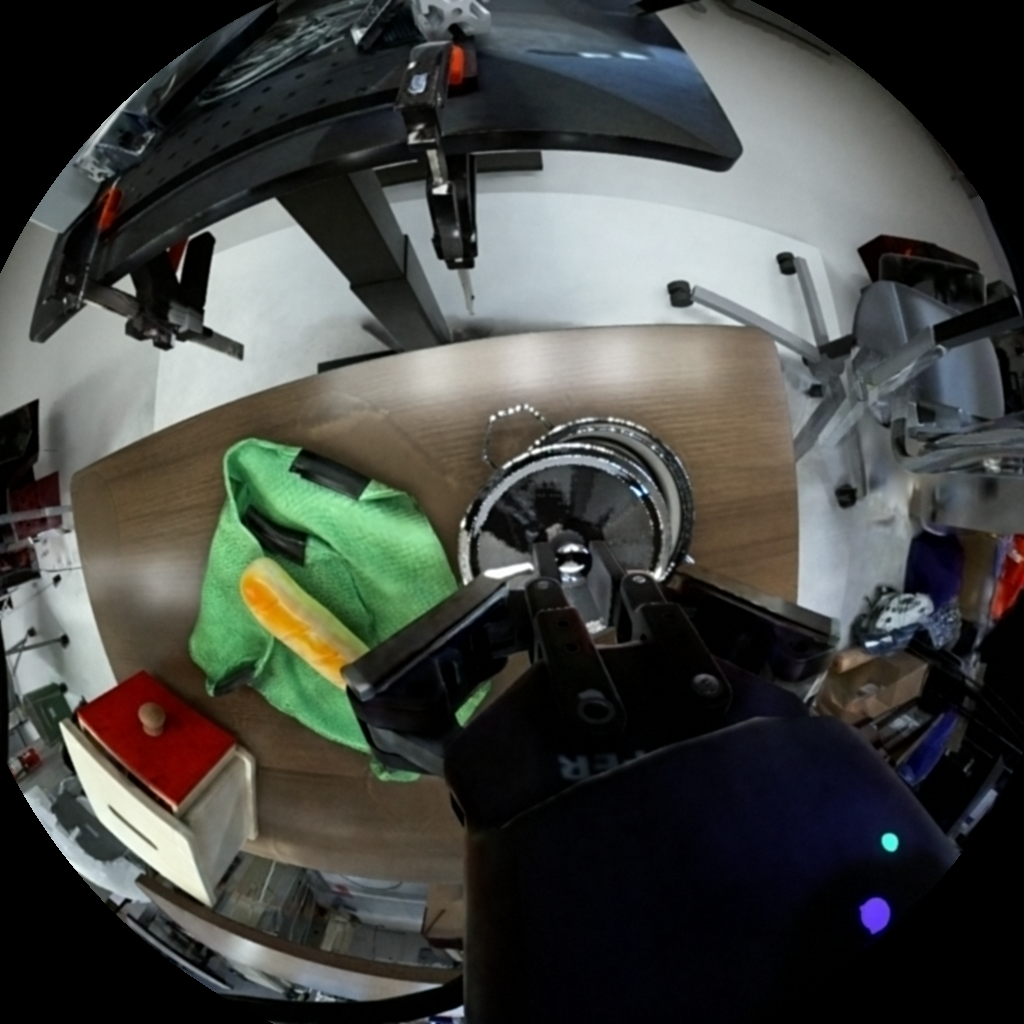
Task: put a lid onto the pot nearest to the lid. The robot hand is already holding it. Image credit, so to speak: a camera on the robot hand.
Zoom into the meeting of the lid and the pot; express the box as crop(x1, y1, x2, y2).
crop(280, 380, 760, 860)
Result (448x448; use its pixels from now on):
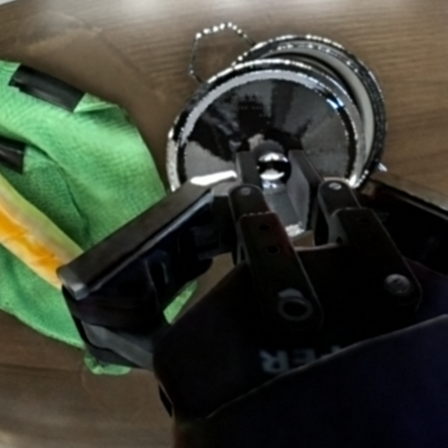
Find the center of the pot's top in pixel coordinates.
(302, 132)
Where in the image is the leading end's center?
(269, 161)
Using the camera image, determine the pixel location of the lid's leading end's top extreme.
(274, 58)
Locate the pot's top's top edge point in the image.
(302, 34)
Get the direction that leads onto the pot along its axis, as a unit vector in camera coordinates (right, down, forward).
[-0.02, -0.10, 0.99]
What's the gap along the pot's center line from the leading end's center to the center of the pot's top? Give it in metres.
0.013 m
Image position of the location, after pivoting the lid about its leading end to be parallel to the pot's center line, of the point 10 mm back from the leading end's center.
(272, 165)
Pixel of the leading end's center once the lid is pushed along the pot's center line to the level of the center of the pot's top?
(265, 156)
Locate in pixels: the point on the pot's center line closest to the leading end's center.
(308, 135)
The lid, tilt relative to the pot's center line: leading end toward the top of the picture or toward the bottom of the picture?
Up
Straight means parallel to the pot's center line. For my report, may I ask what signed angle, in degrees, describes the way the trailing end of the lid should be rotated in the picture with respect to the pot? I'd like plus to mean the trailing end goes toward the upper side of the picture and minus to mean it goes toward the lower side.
+12°
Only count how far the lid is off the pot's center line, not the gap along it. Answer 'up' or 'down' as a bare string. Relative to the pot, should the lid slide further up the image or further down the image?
up
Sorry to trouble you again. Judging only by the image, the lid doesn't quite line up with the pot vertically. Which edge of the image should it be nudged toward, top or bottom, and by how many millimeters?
Top, 12 mm
